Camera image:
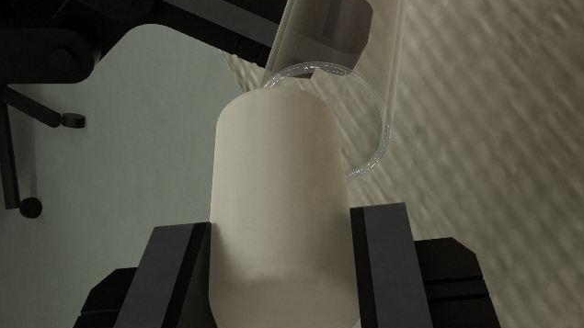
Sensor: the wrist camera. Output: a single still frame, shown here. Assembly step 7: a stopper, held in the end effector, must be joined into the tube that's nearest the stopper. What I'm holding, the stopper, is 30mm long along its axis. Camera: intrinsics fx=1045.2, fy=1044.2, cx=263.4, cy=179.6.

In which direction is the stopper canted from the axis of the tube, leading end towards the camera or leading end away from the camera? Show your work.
Leading end at (276, 121)
30 mm back along its center line: (284, 316)
If it were straight, that would be at (235, 261)
The difference has a component of 52.9 px away from the camera
At about 6.37 px/mm, that's 52.9 / 6.37 = 8.3 mm
Its back end leans asin(8.3 / 30) = 16° that way, so its leading end points towards the camera
=> Towards
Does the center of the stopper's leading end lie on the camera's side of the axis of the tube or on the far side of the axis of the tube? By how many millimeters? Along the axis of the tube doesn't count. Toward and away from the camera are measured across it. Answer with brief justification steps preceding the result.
Leading end at (276, 121), tube at (319, 128)
Gap along the axis ≈ 4.4 mm
Pushed straight in, it lands at (281, 105)
Its miss has a component of 13.0 px towards the camera
Scale that way ≈ 6.01 px/mm
Offset = 13.0 / 6.01 = 2.2 mm
=> Camera's side, 2.2 mm
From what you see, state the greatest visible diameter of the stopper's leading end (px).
120 px
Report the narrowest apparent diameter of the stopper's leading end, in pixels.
75 px
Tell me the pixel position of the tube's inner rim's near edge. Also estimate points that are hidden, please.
(334, 75)
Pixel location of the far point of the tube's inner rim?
(306, 177)
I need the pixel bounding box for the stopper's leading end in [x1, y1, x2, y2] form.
[216, 82, 336, 157]
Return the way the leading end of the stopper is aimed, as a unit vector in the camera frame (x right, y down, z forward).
[-0.02, -0.81, 0.59]
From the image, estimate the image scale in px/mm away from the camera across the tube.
6.0
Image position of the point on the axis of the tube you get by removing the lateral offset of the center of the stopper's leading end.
(315, 145)
